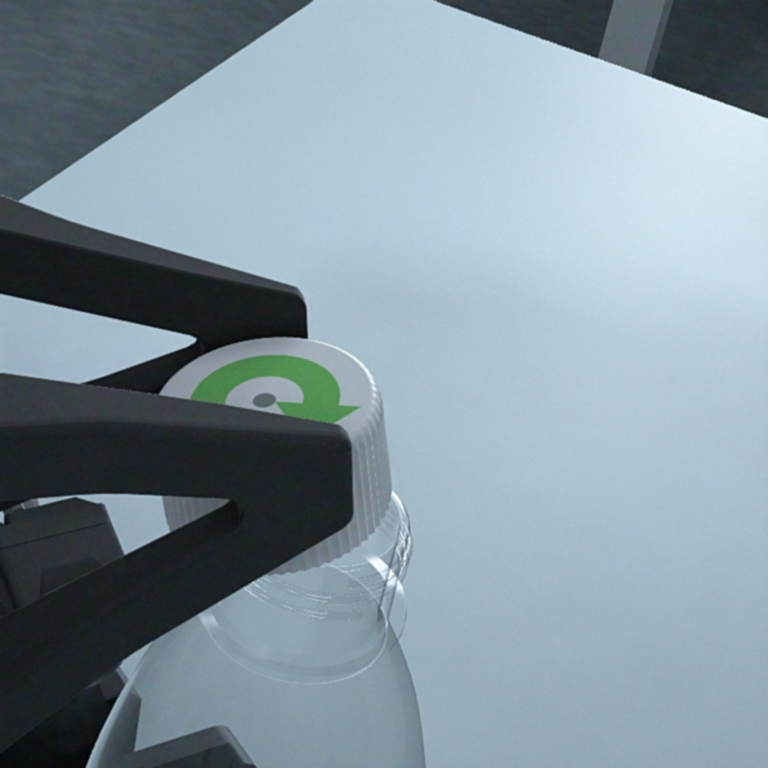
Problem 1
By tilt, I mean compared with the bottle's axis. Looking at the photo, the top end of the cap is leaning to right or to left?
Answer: left
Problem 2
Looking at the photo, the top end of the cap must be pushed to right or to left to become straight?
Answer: right
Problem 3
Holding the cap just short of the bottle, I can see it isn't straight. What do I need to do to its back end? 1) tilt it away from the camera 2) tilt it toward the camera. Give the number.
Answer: 1
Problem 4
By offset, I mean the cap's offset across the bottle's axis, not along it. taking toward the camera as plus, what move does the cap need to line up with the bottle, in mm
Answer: -10 mm
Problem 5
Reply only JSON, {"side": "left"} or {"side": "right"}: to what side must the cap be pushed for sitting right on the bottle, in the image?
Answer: {"side": "right"}
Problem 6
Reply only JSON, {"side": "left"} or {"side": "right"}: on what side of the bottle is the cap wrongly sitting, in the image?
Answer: {"side": "left"}
